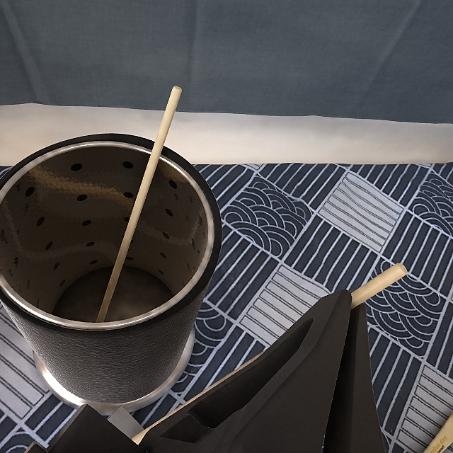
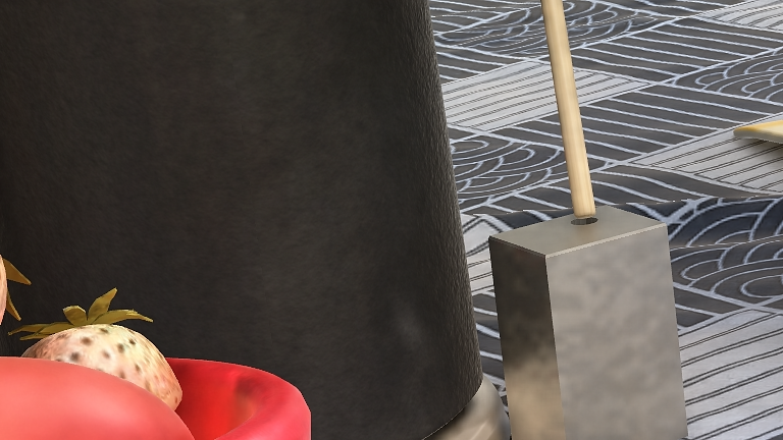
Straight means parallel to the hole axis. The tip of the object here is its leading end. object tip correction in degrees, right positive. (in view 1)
23
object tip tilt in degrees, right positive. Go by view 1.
-23
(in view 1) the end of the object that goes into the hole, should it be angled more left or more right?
right
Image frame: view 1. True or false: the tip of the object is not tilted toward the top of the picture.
True
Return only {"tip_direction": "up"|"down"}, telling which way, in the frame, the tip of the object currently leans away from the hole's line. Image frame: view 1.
{"tip_direction": "down"}
